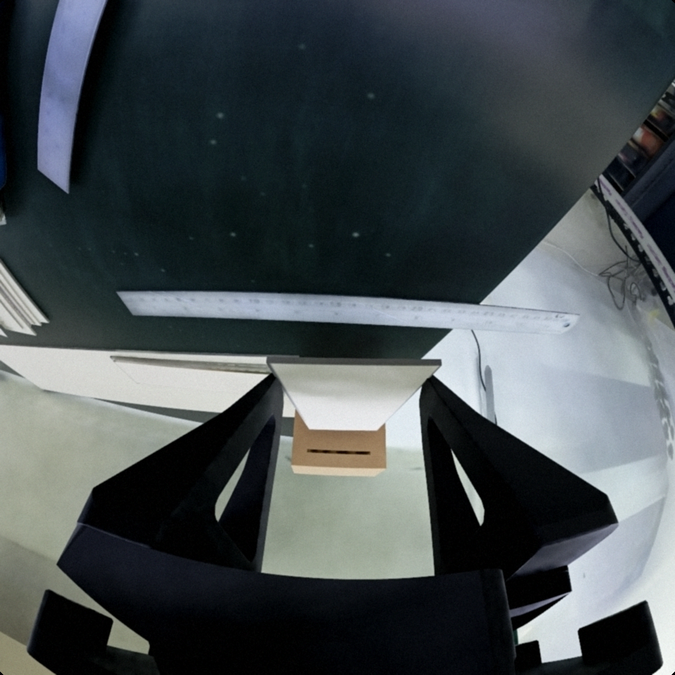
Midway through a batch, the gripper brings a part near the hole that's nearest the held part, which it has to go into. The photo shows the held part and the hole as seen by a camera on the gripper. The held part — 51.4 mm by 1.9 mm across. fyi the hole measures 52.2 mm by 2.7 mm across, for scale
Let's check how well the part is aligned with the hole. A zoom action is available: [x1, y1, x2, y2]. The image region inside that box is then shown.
[240, 230, 490, 480]
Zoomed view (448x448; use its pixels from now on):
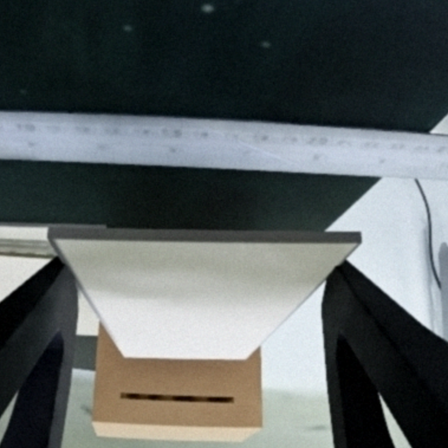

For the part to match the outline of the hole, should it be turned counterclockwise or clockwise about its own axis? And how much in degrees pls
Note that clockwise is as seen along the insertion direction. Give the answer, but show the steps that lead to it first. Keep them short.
Across its leading end, its midline runs from (124, 355) to (245, 357)
Matched to the hole, that would run from (124, 354) to (245, 358)
So it's rolled about 1° counterclockwise
=> 1 deg clockwise

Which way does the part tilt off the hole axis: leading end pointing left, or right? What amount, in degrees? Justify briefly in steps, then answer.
Leading end at (185, 356)
50 mm back along its center line: (188, 339)
If it were straight, that would be at (198, 319)
The difference has a component of 10.7 px left
At about 2.9 px/mm, that's 10.7 / 2.9 = 3.7 mm
Its back end leans asin(3.7 / 50) = 4° that way, so its leading end points right
=> 4 deg right

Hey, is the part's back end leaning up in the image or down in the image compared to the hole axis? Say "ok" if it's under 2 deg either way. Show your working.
Leading end at (185, 356)
50 mm back along its center line: (188, 339)
If it were straight, that would be at (198, 319)
The difference has a component of 19.7 px down in the image
At about 2.75 px/mm, that's 19.7 / 2.75 = 7.2 mm
Its back end leans asin(7.2 / 50) = 8° that way, so its leading end points up in the image
=> Down

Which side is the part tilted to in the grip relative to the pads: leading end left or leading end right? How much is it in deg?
2 deg left

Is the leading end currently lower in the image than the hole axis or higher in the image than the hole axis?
Higher

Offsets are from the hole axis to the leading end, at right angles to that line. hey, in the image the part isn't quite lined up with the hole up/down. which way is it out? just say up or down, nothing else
up

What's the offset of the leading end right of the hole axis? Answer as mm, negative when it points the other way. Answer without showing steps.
1.3

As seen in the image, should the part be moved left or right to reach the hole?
Left
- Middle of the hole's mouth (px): (177, 398)
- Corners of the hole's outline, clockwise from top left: (120, 392), (233, 397), (233, 402), (119, 398)
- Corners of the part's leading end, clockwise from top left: (124, 352), (245, 355), (245, 359), (124, 357)
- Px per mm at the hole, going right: 2.2
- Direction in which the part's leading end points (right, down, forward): [0.00, 0.39, 0.92]

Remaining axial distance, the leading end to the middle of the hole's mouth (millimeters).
Hard to tell when looking along the axis: about 13 to 42 mm. A look from the side would settle it.
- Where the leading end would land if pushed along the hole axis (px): (180, 370)
